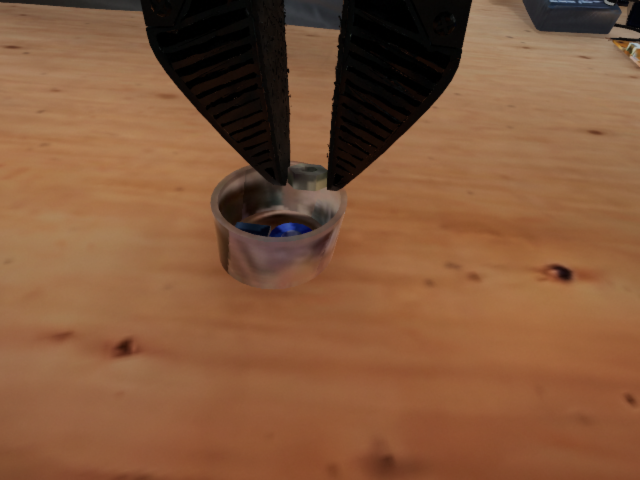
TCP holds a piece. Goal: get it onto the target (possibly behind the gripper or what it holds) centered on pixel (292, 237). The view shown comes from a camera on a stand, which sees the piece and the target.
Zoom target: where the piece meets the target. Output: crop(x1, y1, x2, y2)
crop(220, 130, 380, 290)
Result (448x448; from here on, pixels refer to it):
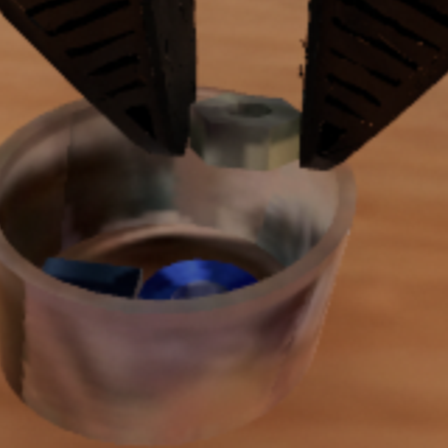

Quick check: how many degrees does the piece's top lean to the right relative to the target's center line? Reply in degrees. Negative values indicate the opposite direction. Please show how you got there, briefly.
Bottom at (245, 152)
10 mm back along its center line: (249, 65)
If it were straight, that would be at (248, 76)
The difference has a component of 0.8 px to the right
At about 9.2 px/mm, that's 0.8 / 9.2 = 0.1 mm
Its top leans asin(0.1 / 10) = 1° that way, so its bottom points to the left
Final answer: 1

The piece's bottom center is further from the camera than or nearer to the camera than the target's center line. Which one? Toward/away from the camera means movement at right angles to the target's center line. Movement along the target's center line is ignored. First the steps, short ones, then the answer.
Bottom at (245, 152), target at (203, 302)
Gap along the axis ≈ 18.9 mm
Pushed straight on, it lands at (239, 277)
Its miss has a component of 25.8 px further from the camera
Scale that way ≈ 5.45 px/mm
Offset = 25.8 / 5.45 = 4.7 mm
Final answer: Further

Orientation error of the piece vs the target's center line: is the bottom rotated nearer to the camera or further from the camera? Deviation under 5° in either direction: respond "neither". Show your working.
Bottom at (245, 152)
10 mm back along its center line: (249, 65)
If it were straight, that would be at (248, 76)
The difference has a component of 13.6 px further from the camera
At about 4.91 px/mm, that's 13.6 / 4.91 = 2.8 mm
Its top leans asin(2.8 / 10) = 16° that way, so its bottom points nearer to the camera
Final answer: Nearer

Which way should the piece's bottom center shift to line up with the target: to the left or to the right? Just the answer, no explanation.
Left
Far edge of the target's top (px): (205, 259)
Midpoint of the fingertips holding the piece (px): (245, 145)
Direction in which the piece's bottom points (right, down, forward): [-0.06, 0.89, 0.44]
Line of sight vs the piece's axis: 71°
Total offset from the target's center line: 6.4 mm
